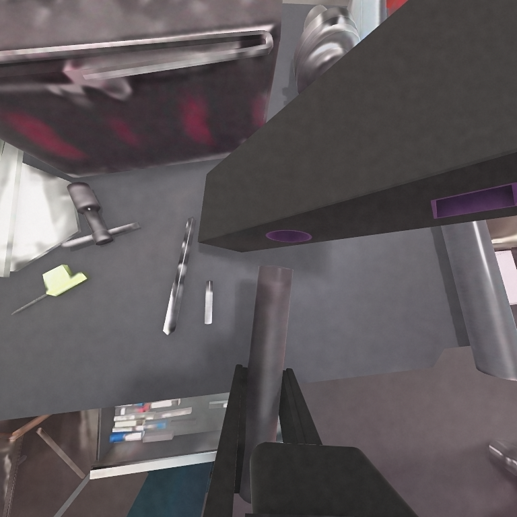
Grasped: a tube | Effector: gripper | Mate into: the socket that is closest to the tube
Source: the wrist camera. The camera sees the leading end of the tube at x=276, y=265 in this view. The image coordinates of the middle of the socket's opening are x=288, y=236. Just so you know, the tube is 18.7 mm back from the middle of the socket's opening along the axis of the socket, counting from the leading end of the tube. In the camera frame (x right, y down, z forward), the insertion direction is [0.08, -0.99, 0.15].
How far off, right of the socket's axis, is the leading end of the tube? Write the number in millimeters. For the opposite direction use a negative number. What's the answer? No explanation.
-6

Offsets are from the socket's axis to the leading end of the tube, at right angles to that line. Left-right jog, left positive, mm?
-6 mm

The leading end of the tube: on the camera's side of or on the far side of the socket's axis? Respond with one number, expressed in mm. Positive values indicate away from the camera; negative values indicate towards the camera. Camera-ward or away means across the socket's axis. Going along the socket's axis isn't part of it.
-1

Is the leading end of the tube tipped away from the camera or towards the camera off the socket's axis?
towards

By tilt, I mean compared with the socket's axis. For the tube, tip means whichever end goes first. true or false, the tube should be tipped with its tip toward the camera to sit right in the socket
false

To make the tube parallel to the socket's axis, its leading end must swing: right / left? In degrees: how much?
3 deg left
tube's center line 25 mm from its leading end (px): x=271, y=306
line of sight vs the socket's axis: 74 deg
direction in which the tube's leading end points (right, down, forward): [0.11, -0.99, 0.04]
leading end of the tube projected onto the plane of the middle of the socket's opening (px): x=278, y=235
